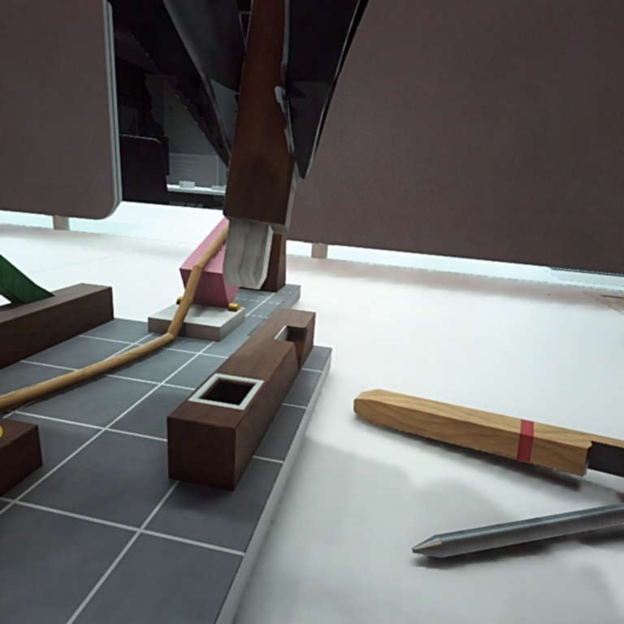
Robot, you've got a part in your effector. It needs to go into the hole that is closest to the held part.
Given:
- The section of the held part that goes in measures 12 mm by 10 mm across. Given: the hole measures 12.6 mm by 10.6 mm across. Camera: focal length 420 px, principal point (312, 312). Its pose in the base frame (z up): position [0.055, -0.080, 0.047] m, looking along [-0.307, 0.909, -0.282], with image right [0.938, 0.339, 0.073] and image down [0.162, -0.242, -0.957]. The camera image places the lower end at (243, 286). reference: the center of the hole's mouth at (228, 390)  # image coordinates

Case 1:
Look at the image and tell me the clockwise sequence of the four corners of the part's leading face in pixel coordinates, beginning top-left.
(223, 284), (230, 284), (261, 289), (257, 289)
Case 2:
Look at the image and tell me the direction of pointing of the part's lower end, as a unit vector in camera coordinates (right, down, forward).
[-0.15, 0.99, 0.05]
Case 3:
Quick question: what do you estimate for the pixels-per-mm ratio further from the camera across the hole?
1.6
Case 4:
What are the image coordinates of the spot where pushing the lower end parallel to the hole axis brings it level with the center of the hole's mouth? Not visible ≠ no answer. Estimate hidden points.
(240, 393)
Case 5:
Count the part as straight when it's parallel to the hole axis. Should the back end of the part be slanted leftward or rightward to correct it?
It should be slanted leftward.
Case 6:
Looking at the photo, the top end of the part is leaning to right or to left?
right
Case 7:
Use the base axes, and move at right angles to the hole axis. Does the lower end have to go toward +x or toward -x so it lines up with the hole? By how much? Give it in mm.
3.9 mm -x
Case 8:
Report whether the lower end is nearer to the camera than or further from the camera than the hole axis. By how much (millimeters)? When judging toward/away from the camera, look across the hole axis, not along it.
1.9 mm nearer
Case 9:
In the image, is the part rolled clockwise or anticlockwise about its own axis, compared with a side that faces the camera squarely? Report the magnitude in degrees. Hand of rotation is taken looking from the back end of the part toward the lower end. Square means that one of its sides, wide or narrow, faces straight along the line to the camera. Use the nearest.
8° clockwise
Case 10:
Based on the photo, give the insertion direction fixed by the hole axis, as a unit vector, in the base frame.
[0.00, 0.00, -1.00]
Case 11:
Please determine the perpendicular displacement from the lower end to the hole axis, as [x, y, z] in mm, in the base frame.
[-3.9, 0.0, 0.0]
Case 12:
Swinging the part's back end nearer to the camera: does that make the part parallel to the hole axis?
Yes
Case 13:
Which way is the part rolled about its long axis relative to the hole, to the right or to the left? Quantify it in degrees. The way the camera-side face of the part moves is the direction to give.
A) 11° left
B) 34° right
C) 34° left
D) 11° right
D
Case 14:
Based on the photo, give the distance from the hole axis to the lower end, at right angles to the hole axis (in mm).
3.9
